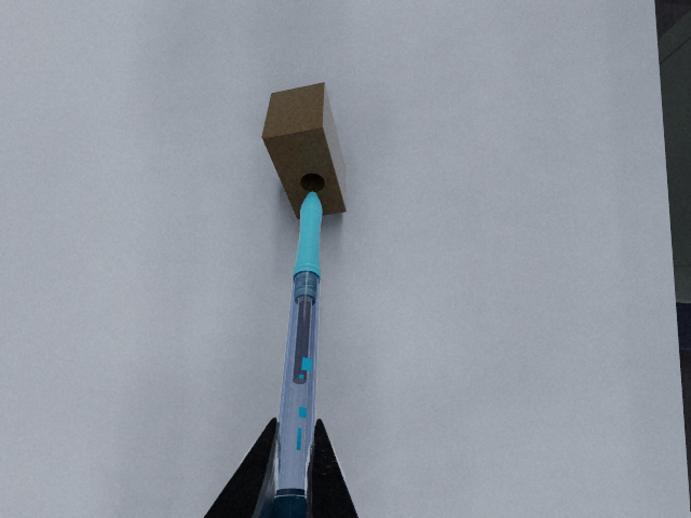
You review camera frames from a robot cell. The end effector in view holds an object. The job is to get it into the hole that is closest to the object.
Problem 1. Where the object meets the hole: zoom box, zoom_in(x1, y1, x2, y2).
zoom_in(270, 150, 380, 260)
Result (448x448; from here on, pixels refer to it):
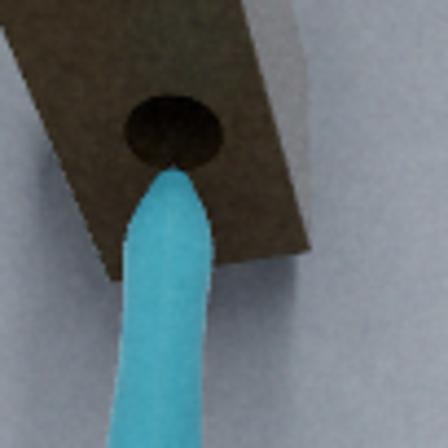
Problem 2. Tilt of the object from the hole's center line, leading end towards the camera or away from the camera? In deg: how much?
Away, 4°
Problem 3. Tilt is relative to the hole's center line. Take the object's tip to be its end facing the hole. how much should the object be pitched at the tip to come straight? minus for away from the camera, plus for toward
+4°
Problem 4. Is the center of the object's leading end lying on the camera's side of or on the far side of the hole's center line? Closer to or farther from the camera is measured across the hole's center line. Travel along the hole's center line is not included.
Far side
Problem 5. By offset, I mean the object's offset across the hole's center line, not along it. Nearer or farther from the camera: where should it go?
nearer
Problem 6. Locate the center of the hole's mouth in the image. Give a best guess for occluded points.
[173, 134]
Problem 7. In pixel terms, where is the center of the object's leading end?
[175, 156]
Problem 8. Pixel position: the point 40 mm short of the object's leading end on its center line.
[157, 408]
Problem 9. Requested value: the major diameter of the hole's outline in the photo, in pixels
99 px
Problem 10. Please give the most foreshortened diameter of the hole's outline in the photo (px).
77 px
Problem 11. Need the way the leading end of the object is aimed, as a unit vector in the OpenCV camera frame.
[-0.02, -0.73, 0.68]
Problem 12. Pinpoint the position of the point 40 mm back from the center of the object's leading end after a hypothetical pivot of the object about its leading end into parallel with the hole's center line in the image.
[157, 427]
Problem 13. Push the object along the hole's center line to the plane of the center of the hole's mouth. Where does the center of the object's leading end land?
[175, 147]
